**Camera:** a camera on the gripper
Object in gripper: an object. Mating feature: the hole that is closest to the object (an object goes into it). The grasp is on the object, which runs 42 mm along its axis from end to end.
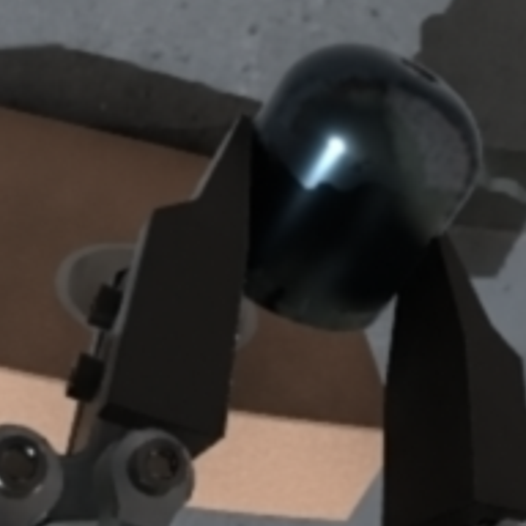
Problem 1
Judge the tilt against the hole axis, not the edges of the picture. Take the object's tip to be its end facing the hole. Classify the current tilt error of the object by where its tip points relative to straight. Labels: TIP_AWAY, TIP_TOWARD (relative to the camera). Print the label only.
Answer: TIP_AWAY

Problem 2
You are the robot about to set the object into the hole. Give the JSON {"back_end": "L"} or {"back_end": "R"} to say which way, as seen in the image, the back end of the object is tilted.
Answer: {"back_end": "R"}

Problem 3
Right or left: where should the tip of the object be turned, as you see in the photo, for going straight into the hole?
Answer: right

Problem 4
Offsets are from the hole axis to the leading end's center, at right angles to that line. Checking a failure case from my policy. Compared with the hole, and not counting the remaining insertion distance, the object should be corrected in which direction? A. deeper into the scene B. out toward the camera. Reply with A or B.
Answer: A

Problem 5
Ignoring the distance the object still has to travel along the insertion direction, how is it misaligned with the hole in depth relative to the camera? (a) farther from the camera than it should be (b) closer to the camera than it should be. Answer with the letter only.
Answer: b

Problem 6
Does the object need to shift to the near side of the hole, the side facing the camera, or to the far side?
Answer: far

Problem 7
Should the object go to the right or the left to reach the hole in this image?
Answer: The left
